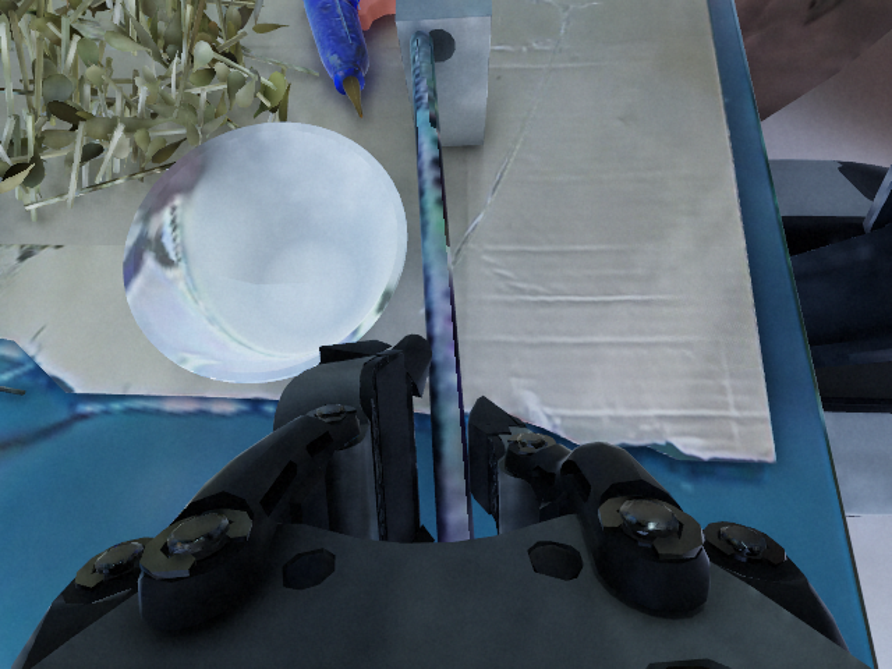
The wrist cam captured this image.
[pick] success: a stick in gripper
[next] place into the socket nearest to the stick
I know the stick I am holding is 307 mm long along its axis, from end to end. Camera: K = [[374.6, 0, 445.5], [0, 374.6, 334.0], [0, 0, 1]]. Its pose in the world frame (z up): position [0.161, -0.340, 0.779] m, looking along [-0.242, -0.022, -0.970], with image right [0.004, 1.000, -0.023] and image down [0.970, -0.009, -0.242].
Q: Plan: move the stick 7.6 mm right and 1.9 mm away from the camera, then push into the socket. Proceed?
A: Not yet. Swing the stick's tail end 3.6° left and 2.5° away from the camera, pivoting on its leading end. Then make that move, and slide it straight in.
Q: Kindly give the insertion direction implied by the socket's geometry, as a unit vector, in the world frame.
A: [-1.00, 0.00, 0.00]
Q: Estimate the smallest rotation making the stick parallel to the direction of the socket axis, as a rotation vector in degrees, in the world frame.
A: [0, 2, -4]
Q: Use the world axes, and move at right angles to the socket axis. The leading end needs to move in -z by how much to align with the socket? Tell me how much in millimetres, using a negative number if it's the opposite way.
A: +2.4
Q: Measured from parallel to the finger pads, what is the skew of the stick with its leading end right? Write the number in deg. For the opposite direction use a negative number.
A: -1.3
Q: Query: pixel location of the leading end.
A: (421, 42)
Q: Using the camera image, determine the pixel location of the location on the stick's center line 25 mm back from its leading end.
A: (424, 86)
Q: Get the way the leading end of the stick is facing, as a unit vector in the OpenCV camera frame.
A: [-0.07, -0.96, 0.28]
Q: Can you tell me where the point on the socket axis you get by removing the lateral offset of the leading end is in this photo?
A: (438, 47)
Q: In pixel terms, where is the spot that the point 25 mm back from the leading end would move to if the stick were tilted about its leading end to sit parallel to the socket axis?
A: (420, 88)
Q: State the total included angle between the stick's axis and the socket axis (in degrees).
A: 4.4°
